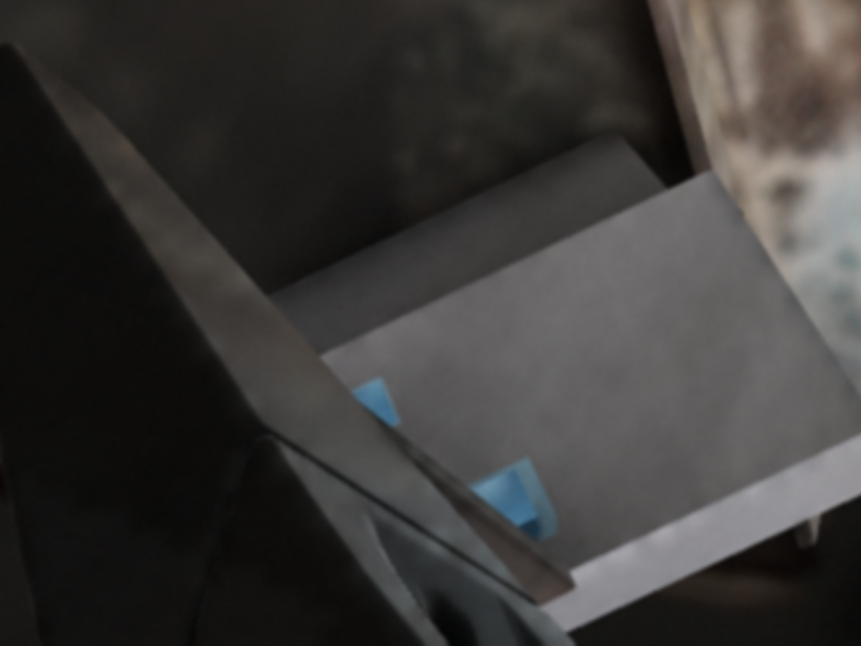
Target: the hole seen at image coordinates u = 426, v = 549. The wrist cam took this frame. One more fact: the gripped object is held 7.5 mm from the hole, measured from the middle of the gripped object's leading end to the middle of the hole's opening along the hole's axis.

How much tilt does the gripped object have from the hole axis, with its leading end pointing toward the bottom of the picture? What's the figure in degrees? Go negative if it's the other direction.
5
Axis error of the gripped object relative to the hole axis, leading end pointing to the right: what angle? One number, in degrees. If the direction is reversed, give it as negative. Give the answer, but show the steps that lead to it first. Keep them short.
Leading end at [488, 624]
10 mm back along its center line: [445, 595]
If it were straight, that would be at [470, 602]
The difference has a component of 25.7 px to the left
At about 11.03 px/mm, that's 25.7 / 11.03 = 2.3 mm
Its rear end leans asin(2.3 / 10) = 13° that way, so its leading end points to the right
Final answer: 13
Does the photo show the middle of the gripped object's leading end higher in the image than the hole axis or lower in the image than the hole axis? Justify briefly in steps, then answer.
Leading end at [488, 624], hole at [426, 549]
Gap along the axis ≈ 7.5 mm
Pushed straight in, it lands at [500, 639]
Its miss has a component of 95.2 px toward the bottom of the picture
Scale that way ≈ 10.53 px/mm
Offset = 95.2 / 10.53 = 9.0 mm
Final answer: Lower
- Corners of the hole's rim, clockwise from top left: [311, 564], [514, 468], [545, 532], [336, 631]
